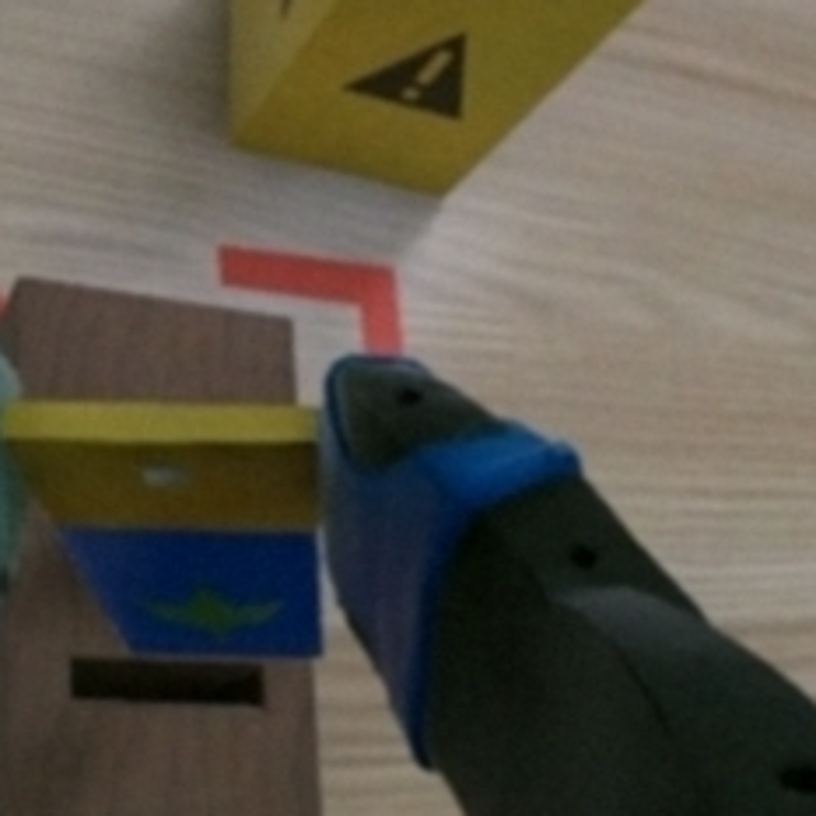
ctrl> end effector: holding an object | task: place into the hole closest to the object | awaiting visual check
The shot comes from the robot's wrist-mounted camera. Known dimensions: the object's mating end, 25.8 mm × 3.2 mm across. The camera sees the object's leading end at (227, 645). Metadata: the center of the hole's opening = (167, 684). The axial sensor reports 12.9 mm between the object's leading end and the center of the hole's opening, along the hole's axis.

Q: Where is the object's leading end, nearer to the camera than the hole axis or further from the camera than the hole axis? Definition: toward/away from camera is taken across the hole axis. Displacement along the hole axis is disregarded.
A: further
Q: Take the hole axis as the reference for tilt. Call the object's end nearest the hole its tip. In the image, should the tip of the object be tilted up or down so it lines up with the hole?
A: up
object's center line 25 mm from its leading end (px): (210, 595)
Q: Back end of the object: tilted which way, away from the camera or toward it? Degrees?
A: Toward the camera, 22°
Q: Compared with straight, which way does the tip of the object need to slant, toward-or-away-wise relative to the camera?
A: Toward the camera
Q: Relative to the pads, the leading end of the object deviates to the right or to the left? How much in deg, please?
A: 2° right
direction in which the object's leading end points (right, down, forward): [0.01, 0.53, 0.85]
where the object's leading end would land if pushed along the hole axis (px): (193, 663)
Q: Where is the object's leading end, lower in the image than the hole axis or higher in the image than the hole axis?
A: higher
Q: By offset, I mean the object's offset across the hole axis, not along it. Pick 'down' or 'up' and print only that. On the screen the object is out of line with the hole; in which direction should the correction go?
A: down
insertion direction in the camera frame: [-0.43, 0.47, 0.77]
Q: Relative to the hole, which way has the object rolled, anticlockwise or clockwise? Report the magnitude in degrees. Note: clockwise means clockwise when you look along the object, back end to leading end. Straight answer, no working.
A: 5° clockwise
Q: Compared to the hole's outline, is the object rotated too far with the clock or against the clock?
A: with
